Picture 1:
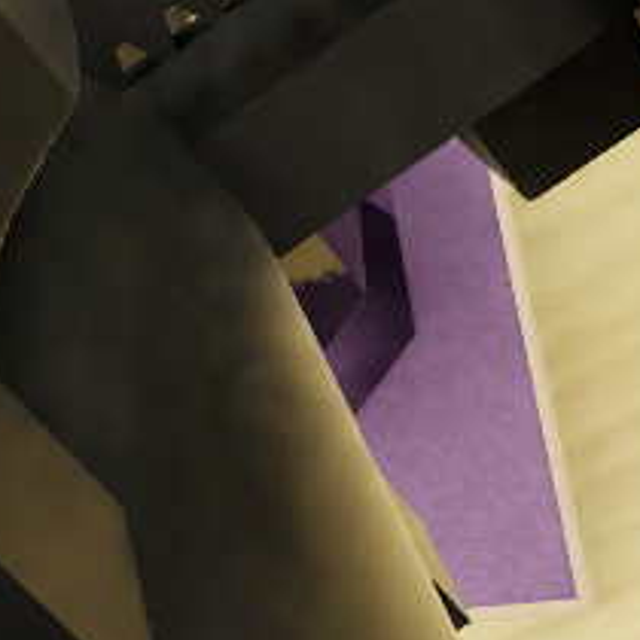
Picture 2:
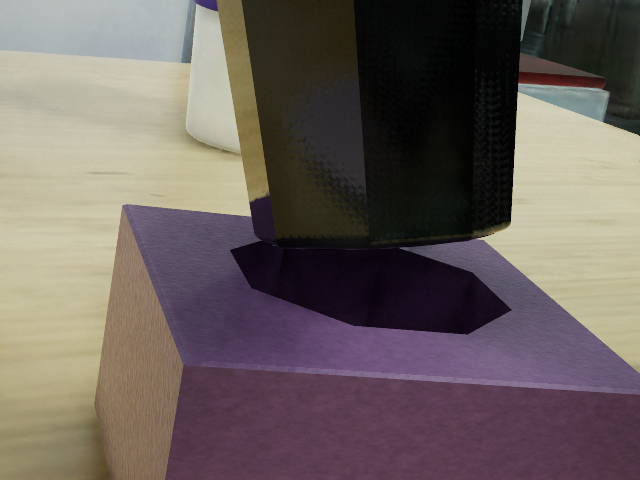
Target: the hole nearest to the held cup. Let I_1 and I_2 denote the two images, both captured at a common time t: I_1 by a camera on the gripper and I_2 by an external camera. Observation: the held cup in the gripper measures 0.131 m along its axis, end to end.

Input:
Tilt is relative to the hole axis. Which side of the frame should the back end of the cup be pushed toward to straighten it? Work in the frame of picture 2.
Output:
Right

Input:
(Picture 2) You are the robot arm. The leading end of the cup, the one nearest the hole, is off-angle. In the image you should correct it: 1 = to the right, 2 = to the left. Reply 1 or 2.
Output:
2

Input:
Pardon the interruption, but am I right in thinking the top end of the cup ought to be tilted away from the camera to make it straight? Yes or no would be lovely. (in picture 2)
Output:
No

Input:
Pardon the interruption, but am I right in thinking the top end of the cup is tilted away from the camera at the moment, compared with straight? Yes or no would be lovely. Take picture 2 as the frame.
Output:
Yes
